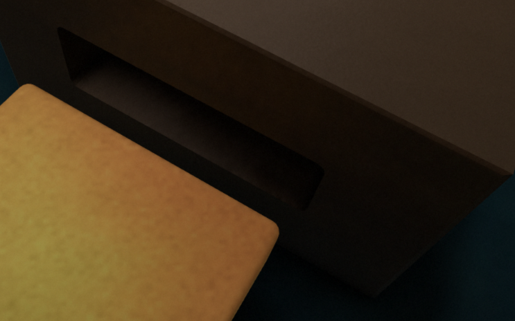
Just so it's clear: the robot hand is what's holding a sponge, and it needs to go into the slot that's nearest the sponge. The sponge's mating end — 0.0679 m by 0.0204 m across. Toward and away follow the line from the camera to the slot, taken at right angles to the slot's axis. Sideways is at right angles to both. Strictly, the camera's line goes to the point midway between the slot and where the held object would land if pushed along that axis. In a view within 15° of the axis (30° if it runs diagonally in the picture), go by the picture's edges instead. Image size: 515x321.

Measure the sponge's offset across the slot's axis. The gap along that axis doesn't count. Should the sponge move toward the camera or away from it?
toward
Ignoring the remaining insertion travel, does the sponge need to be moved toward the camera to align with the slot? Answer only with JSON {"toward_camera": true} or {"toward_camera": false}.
{"toward_camera": true}
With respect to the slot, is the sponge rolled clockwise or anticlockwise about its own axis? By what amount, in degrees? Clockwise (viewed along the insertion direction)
clockwise, 1°
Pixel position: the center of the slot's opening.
[183, 121]
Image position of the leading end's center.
[150, 167]
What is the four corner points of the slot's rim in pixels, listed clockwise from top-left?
[55, 23], [327, 168], [305, 213], [71, 84]
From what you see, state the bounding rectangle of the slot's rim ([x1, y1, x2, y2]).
[55, 23, 327, 213]
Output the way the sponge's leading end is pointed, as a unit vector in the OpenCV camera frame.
[0.47, -0.70, 0.54]
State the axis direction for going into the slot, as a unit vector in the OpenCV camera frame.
[0.47, -0.69, 0.54]
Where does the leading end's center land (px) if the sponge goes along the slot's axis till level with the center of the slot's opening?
[182, 126]
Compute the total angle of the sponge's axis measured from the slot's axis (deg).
0°
